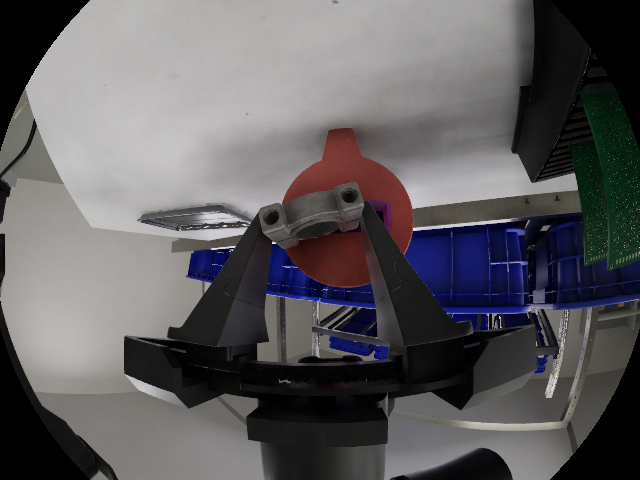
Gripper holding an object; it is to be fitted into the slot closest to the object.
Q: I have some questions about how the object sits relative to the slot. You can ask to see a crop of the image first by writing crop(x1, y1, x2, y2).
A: crop(210, 160, 430, 380)
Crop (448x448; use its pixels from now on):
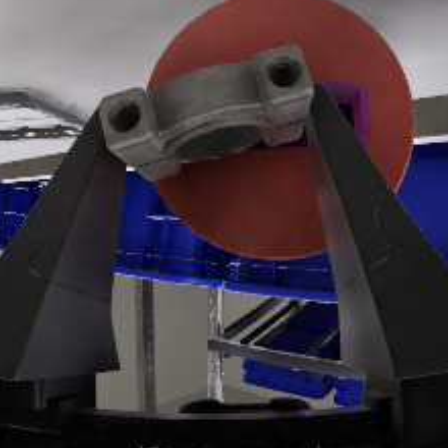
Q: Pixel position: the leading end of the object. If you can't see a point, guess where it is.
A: [218, 140]
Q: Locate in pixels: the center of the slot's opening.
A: [274, 116]
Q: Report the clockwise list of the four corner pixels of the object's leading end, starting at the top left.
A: [138, 141], [287, 99], [301, 140], [147, 183]
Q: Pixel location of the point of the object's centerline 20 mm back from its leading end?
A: [211, 119]
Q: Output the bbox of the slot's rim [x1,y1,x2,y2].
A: [190, 83, 363, 151]
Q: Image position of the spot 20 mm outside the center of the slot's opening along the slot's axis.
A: [269, 100]
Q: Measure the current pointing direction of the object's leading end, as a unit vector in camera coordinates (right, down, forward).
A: [0.08, 0.22, 0.97]
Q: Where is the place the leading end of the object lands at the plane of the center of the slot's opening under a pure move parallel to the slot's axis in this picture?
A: [219, 142]
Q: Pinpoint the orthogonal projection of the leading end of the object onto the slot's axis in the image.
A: [274, 115]
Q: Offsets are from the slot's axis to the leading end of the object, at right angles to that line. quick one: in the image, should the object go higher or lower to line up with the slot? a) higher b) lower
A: a
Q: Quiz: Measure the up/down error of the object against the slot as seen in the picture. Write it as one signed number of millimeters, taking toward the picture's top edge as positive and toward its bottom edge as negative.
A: -7.3 mm
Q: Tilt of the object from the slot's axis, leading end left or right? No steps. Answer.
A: left
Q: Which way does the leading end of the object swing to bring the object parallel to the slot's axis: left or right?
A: right
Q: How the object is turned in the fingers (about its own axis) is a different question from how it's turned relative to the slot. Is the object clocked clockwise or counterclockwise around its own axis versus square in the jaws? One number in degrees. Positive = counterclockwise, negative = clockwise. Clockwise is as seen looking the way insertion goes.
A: +13
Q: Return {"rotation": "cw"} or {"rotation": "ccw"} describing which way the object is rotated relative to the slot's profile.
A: {"rotation": "ccw"}
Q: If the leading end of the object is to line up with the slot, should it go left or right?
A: right
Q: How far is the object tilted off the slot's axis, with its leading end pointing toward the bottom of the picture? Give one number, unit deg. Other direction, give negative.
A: +6
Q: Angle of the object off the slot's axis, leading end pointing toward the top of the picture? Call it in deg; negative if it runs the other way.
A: -6
